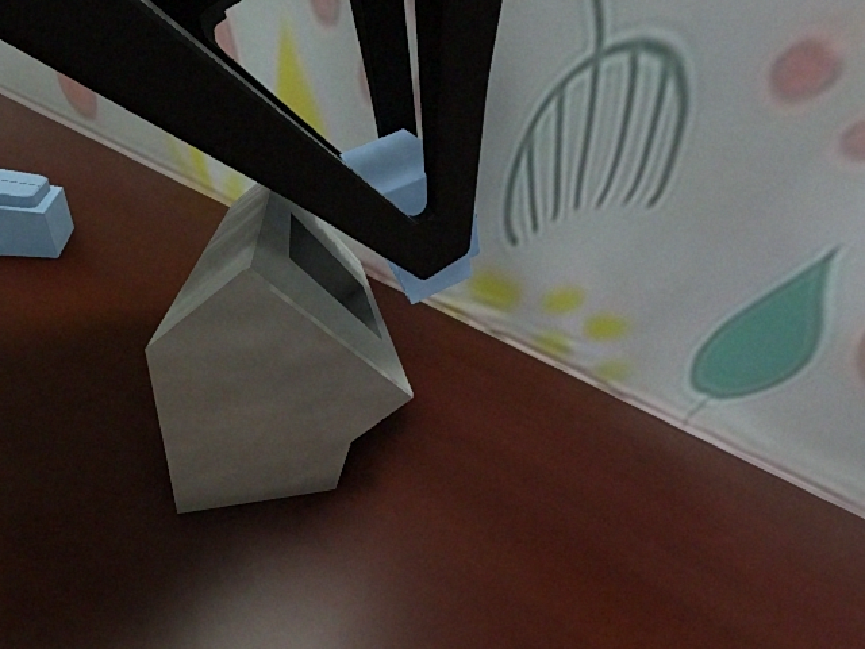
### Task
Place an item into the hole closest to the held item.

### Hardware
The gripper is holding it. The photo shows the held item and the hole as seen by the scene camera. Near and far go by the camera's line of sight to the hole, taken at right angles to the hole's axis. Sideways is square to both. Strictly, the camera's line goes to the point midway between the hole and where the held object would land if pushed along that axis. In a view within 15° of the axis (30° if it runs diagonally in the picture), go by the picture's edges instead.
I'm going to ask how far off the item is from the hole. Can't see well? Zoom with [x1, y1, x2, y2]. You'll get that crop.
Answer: [140, 80, 480, 420]
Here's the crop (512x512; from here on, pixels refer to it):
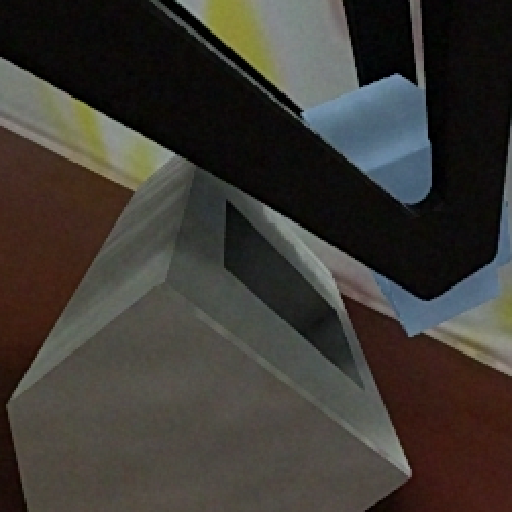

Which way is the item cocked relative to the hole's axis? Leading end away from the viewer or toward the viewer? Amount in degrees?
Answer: toward, 7°

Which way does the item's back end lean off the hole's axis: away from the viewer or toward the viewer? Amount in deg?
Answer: away, 7°

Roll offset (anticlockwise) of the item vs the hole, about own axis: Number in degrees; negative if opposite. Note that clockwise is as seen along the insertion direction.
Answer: 8

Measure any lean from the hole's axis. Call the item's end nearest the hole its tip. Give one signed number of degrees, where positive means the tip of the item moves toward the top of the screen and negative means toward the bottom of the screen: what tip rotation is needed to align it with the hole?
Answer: -13

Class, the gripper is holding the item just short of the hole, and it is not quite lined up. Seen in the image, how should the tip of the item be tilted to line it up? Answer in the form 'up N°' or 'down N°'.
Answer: down 13°

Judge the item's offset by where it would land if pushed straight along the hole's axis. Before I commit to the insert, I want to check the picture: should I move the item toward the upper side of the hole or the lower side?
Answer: Move it toward the lower side in the picture.
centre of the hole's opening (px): (295, 294)
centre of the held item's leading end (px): (355, 228)
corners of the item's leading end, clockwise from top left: (299, 111), (345, 178), (410, 339), (361, 256)
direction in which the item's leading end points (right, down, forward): [-0.89, 0.44, -0.11]
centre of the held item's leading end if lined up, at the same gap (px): (365, 240)
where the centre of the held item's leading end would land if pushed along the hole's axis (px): (284, 283)
